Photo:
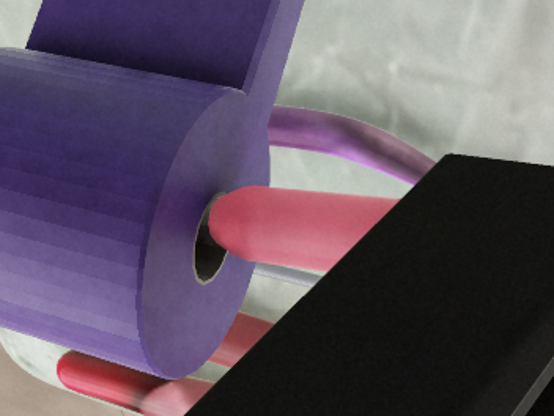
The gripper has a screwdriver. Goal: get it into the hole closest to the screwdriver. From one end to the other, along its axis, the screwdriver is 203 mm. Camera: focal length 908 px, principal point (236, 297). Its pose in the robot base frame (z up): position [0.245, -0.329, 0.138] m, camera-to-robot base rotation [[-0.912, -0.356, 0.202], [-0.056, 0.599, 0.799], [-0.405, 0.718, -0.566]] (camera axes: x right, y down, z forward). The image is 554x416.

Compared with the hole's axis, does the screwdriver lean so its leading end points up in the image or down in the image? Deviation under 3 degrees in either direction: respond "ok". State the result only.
down

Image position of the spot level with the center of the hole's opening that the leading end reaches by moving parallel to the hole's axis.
(216, 217)

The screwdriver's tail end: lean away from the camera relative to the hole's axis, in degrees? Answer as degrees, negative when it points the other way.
-23

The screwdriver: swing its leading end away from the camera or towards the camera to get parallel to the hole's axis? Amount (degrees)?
towards, 23 degrees

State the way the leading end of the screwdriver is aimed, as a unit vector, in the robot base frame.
[0.84, 0.50, -0.21]

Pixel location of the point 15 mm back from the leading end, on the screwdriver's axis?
(310, 231)

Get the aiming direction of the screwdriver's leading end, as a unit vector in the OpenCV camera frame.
[-0.71, -0.15, 0.68]

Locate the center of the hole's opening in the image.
(213, 238)

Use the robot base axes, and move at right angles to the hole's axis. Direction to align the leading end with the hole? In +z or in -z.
+z

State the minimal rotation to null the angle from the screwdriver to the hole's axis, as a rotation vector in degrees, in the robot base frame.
[2, -12, -20]

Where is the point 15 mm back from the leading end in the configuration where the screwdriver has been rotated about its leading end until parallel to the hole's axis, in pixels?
(329, 245)

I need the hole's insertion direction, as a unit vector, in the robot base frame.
[0.99, 0.17, 0.00]

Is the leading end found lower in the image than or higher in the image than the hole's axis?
higher

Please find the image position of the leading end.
(226, 220)
